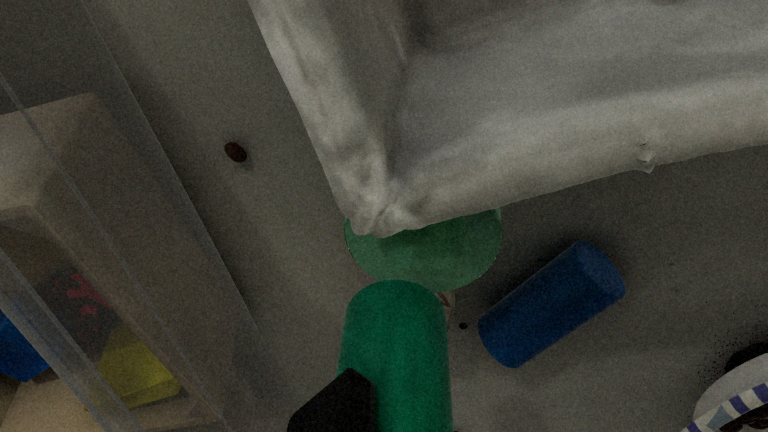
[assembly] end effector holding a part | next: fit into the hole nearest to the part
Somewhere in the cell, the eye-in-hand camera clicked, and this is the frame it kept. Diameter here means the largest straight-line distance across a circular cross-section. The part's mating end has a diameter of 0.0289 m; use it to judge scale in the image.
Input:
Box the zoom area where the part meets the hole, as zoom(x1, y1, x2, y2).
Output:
zoom(200, 42, 590, 432)
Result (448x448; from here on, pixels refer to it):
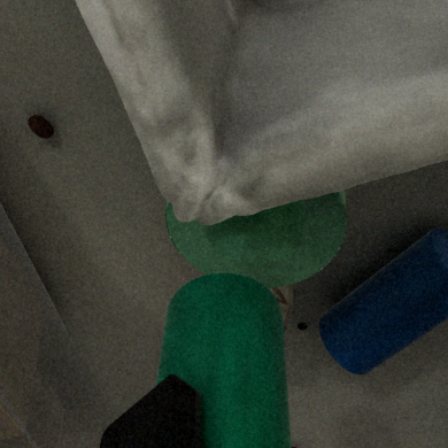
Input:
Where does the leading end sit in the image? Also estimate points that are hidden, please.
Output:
(224, 318)
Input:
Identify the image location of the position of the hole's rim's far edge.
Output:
(249, 263)
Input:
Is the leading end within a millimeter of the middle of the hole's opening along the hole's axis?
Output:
no
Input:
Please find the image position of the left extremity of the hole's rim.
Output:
(202, 218)
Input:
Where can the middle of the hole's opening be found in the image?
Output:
(254, 224)
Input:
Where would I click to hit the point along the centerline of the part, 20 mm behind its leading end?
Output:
(222, 376)
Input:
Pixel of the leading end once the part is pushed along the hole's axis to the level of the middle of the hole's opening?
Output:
(236, 229)
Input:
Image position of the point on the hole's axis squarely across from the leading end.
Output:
(245, 313)
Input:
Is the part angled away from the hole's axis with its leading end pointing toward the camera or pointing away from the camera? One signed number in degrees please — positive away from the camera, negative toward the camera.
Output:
7
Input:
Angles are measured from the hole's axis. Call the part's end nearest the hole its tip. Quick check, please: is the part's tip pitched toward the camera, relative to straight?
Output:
No
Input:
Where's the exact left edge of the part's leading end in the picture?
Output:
(166, 313)
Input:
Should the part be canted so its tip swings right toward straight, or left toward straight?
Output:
Right
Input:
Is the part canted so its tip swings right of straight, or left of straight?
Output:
Left
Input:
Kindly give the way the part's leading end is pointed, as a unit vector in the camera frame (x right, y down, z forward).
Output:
[0.04, -0.51, 0.86]
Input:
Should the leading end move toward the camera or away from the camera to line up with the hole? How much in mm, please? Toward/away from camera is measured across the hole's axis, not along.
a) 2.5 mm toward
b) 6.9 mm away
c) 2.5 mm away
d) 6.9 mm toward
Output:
a
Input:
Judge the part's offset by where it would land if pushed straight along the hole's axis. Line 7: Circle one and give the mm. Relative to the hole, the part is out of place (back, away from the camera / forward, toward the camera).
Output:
Back, away from the camera, 2.5 mm
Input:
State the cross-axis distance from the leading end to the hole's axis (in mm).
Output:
5.6 mm
